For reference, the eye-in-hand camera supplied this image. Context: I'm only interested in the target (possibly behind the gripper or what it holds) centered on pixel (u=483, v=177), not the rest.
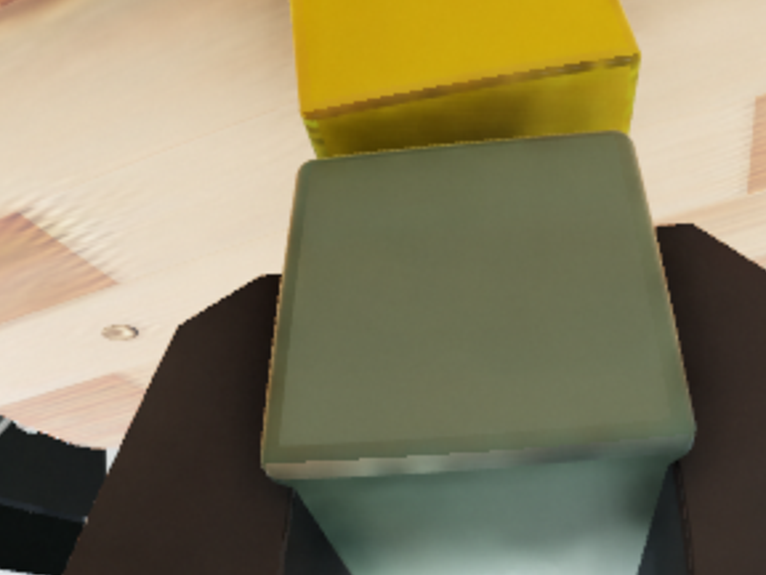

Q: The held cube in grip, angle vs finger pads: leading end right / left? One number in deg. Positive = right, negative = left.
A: 0
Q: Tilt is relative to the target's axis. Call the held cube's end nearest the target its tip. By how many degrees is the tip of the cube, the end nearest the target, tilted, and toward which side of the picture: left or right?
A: 7° to the right
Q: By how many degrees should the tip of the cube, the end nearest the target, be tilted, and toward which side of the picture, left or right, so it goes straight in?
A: 7° to the left
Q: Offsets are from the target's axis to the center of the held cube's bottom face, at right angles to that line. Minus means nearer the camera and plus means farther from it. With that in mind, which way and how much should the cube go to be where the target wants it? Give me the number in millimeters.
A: -2.5 mm
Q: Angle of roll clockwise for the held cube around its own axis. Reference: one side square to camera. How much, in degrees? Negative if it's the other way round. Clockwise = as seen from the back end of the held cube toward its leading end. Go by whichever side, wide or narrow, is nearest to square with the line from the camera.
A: -4
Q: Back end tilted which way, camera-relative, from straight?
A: Toward the camera.
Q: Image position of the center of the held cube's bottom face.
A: (479, 249)
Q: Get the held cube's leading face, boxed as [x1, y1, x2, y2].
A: [293, 119, 632, 346]
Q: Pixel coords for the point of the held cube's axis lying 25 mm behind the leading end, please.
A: (488, 492)
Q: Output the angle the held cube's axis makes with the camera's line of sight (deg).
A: 50 deg
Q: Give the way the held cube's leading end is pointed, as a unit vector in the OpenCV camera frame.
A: [-0.02, -0.80, 0.60]
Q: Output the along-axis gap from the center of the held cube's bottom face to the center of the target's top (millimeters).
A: 6.3 mm
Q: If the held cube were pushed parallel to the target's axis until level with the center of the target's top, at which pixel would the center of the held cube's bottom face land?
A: (467, 194)
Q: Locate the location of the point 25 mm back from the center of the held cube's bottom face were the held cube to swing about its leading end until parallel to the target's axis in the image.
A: (533, 505)
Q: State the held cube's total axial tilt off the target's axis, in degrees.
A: 15 deg
